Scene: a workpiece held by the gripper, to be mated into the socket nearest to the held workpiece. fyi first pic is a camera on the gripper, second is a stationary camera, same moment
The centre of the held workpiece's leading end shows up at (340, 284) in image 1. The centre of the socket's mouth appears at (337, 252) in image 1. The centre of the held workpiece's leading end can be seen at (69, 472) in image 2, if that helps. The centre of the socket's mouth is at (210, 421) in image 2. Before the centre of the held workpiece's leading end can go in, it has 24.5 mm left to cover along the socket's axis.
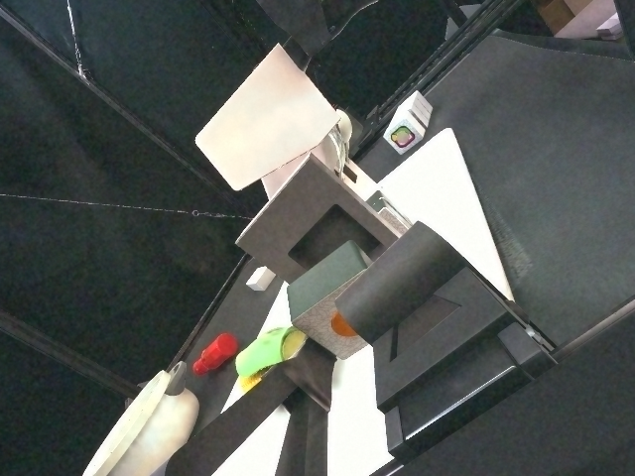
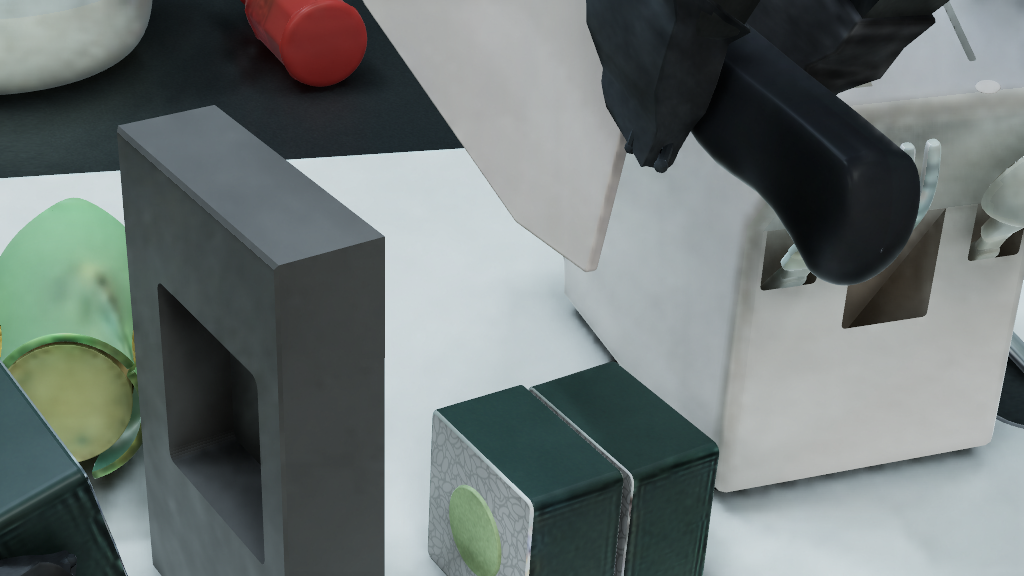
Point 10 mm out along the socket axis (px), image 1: (338, 260)
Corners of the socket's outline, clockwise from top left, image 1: (335, 202), (389, 249), (338, 295), (286, 254)
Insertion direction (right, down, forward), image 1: [0.02, -0.39, 0.92]
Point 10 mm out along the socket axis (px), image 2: (156, 438)
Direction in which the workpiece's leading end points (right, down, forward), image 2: [0.79, -0.48, 0.38]
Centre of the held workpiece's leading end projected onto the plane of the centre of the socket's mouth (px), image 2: (202, 430)
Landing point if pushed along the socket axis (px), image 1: (338, 260)
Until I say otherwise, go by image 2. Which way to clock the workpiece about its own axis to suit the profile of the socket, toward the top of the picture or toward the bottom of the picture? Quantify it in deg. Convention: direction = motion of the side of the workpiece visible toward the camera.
Up, 9°
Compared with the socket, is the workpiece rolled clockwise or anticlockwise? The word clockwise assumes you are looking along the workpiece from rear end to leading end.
Clockwise
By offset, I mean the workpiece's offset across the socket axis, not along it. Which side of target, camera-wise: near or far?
Far.
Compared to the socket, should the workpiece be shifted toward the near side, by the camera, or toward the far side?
Toward the near side, 4.8 mm.
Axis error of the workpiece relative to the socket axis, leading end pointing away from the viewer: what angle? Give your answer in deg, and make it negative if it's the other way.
-8
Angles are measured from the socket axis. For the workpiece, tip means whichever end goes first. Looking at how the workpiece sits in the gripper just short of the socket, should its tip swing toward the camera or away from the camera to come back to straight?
Its tip should swing 8° away from the camera.
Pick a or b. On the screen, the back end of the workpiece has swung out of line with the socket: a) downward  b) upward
a
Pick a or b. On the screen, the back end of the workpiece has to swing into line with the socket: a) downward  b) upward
b
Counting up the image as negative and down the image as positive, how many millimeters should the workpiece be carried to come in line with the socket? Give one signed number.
-1.0 mm
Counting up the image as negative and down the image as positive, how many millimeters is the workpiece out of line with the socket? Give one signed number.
+1.0 mm
